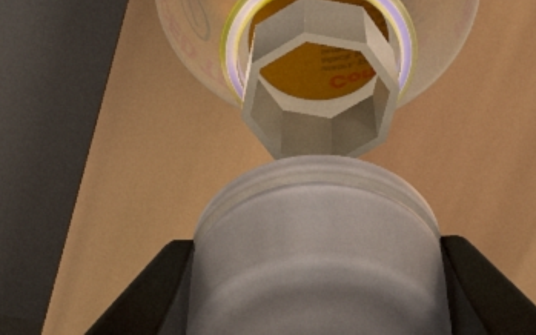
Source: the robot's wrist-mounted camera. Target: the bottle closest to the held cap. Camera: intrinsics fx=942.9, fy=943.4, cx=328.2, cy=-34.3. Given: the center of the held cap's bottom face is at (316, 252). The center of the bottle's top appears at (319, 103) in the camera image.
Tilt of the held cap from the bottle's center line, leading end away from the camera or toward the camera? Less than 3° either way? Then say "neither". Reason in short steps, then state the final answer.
If it were straight, the held cap would be seen about 40° from end-on
It's seen about 45° from end-on
Its tail end leans 45 - 40 = 5° away from the camera, so its leading end points toward the camera
Answer: toward
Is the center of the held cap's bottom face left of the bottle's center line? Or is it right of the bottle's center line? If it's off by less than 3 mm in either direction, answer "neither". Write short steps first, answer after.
Leading end at (316, 252), bottle at (319, 103)
Gap along the axis ≈ 30.0 mm
Pushed straight on, it lands at (315, 116)
Its miss has a component of 4.7 px left
Scale that way ≈ 6.73 px/mm
Offset = 4.7 / 6.73 = 0.7 mm
Answer: neither
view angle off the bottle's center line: 31°
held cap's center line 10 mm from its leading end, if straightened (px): (317, 313)
